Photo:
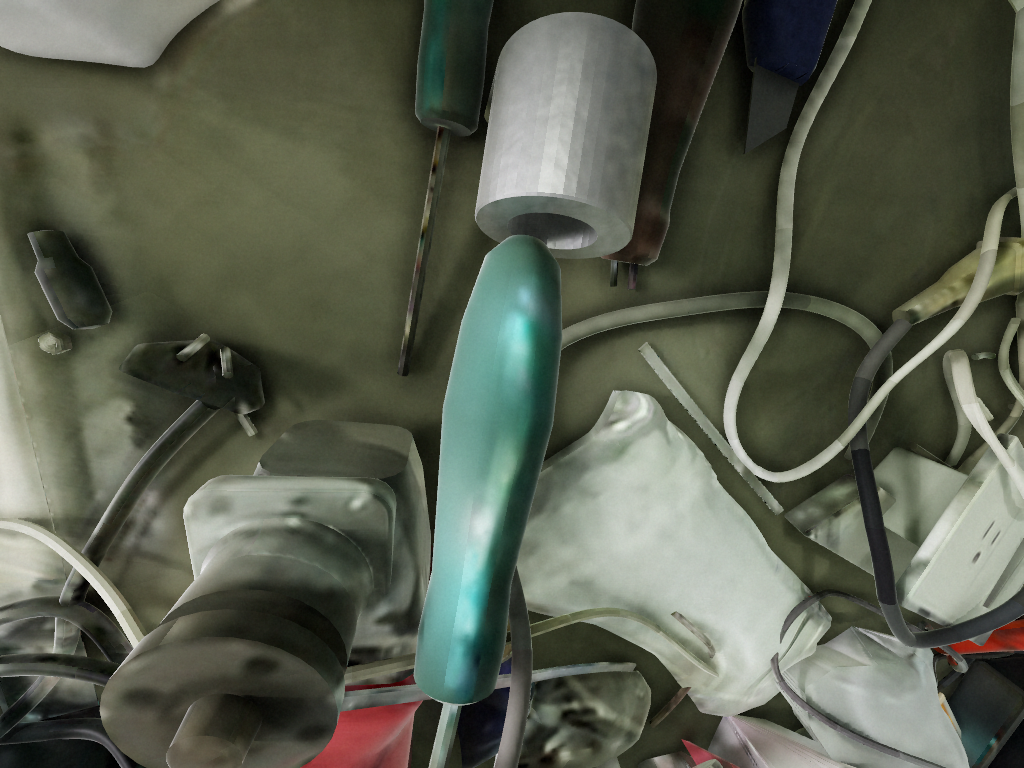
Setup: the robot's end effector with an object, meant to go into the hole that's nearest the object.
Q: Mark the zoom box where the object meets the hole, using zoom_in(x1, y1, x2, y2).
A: zoom_in(350, 140, 720, 510)
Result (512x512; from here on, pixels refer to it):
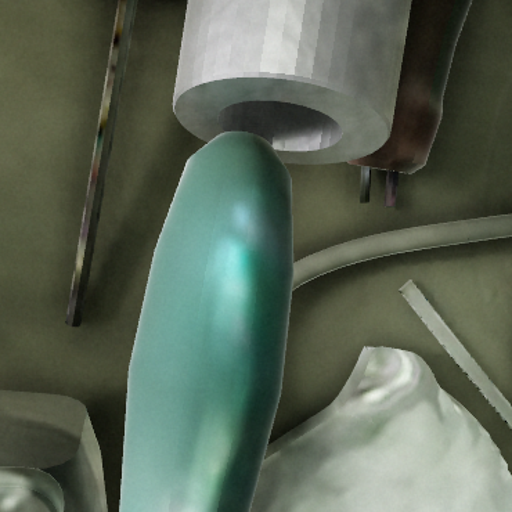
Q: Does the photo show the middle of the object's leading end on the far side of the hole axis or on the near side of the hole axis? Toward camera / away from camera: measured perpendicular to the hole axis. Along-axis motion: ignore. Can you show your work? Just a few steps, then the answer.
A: Leading end at (246, 141), hole at (279, 128)
Gap along the axis ≈ 1.4 mm
Pushed straight in, it lands at (247, 134)
Its miss has a component of 10.9 px to the far side
Scale that way ≈ 1.87 px/mm
Offset = 10.9 / 1.87 = 5.8 mm
Answer: Far side
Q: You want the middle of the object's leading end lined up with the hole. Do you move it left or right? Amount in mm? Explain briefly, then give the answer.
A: Leading end at (246, 141), hole at (279, 128)
Gap along the axis ≈ 1.4 mm
Pushed straight in, it lands at (247, 134)
Its miss has a component of 30.2 px left
Scale that way ≈ 5.05 px/mm
Offset = 30.2 / 5.05 = 6.0 mm
Answer: Right, 6.0 mm
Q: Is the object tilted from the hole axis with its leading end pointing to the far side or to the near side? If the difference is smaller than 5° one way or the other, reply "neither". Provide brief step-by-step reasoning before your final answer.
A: If it were straight, the object would be seen about 71° from end-on
It's seen about 61° from end-on
Its rear end leans 71 - 61 = 10° to the near side, so its leading end points to the far side
Answer: Far side
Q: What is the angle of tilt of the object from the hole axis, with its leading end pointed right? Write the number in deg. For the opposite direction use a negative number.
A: 1
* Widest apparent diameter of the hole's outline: 126 px
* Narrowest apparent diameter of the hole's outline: 48 px
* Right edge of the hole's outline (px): (341, 137)
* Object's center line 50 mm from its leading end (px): (201, 383)
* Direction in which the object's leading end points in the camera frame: [0.18, -0.97, 0.16]
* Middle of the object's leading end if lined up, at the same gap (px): (278, 135)
